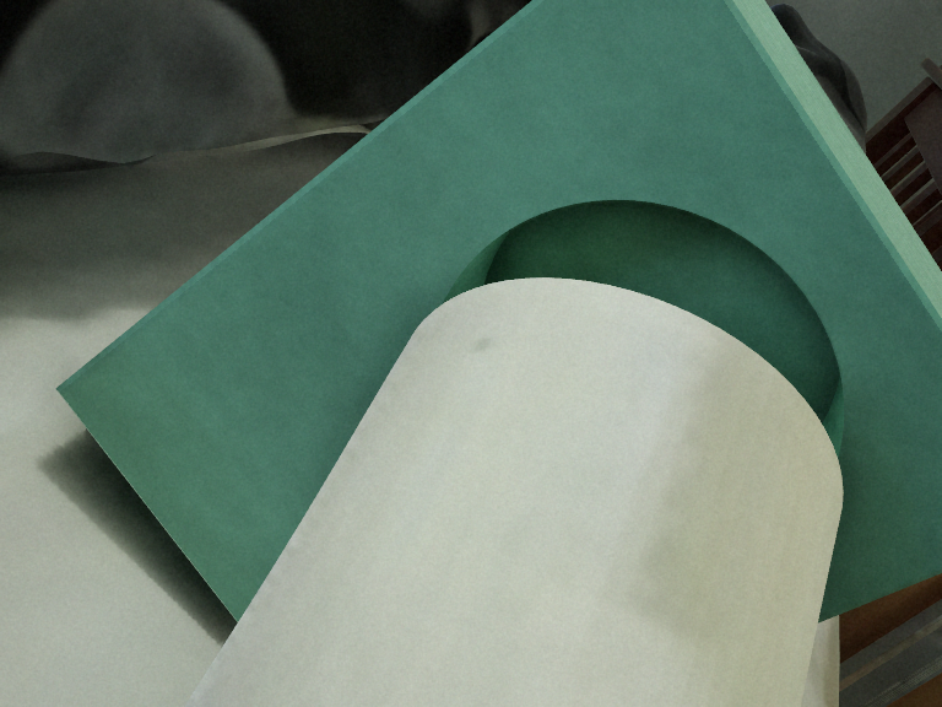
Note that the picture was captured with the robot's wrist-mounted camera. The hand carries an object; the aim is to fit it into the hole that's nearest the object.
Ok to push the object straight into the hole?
No. Swing the object's back end 25 degrees to the near side, pivoting on its leading end. Move the object 0.6 mm left. Then guide it straight in.
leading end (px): (607, 450)
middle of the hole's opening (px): (622, 406)
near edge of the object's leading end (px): (679, 303)
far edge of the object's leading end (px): (556, 555)
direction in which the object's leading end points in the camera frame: [0.39, -0.68, 0.62]
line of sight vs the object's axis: 53 degrees
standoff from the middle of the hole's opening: 14.9 mm
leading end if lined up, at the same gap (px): (603, 448)
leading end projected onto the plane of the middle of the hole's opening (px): (626, 407)
